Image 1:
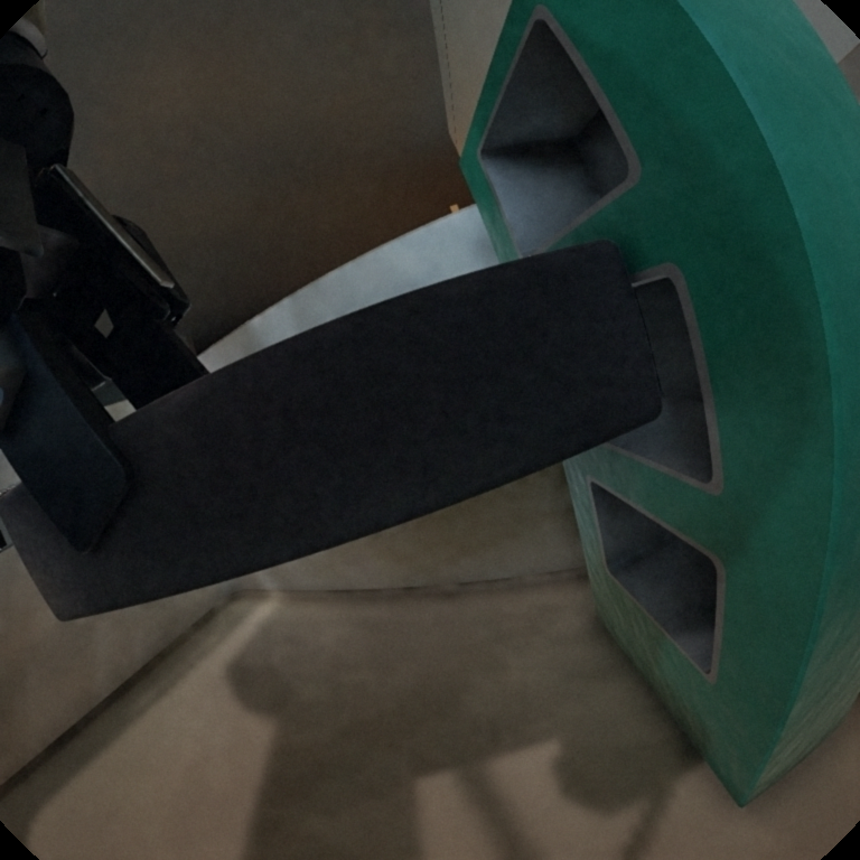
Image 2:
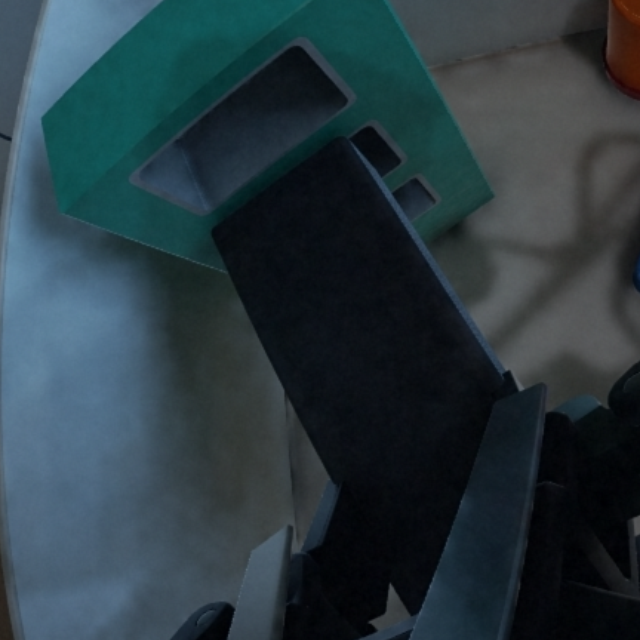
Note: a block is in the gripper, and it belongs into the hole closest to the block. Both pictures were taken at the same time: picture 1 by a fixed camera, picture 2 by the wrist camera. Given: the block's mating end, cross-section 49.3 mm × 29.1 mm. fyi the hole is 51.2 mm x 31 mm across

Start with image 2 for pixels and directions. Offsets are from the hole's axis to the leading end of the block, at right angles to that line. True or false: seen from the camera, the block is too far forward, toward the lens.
True
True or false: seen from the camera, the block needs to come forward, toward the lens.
False
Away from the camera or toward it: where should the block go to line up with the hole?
Away from it
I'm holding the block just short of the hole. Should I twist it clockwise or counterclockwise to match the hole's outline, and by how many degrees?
Counterclockwise, 2 degrees.
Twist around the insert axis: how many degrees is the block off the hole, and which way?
2°, clockwise
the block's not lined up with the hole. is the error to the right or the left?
to the left
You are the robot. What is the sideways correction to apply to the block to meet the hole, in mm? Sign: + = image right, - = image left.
+8.6 mm
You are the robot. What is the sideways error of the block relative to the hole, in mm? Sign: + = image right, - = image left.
-8.6 mm
